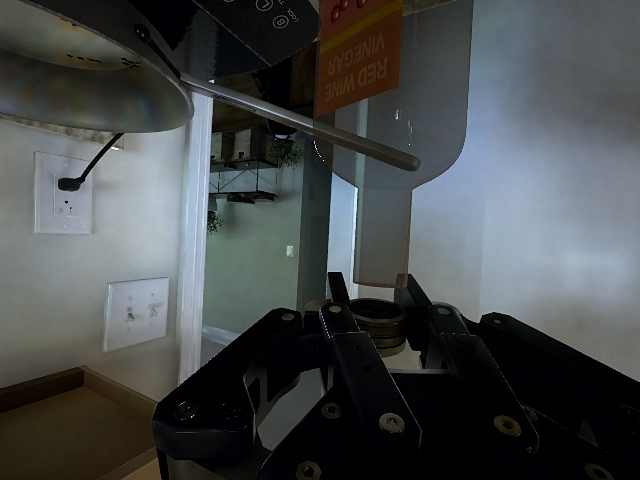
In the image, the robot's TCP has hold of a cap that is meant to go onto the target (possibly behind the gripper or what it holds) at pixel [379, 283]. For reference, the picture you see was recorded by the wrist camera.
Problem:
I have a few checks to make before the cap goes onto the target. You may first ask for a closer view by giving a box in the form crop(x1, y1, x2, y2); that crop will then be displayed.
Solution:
crop(320, 250, 430, 360)
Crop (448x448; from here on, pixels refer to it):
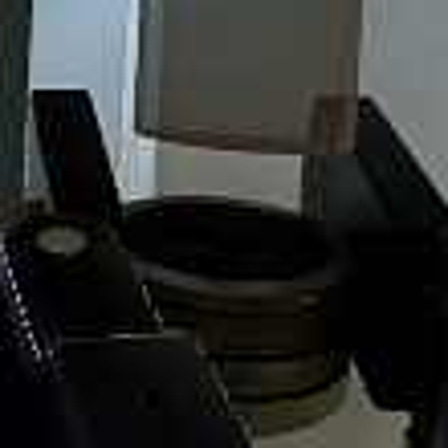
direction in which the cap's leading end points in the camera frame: [0.04, -0.99, -0.16]
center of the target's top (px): (242, 136)

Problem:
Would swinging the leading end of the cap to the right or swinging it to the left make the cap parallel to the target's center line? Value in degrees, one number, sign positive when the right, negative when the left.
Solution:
-1
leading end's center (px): (222, 239)
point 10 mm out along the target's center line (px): (237, 223)
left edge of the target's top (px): (132, 128)
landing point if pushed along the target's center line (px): (228, 133)
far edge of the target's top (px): (242, 123)
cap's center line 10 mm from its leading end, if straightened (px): (217, 324)
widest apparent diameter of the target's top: 223 px
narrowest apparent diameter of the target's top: 29 px
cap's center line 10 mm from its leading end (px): (216, 320)

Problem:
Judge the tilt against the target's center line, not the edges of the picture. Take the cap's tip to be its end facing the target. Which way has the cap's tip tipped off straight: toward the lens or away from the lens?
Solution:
Toward the lens, by 9°.

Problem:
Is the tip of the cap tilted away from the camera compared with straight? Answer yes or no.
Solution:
no

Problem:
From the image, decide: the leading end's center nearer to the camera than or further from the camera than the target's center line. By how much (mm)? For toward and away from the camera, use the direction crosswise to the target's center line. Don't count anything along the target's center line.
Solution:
Can't tell exactly from this view: somewhere between 7.0 mm nearer and 8.0 mm further. A closer look or another angle would help.
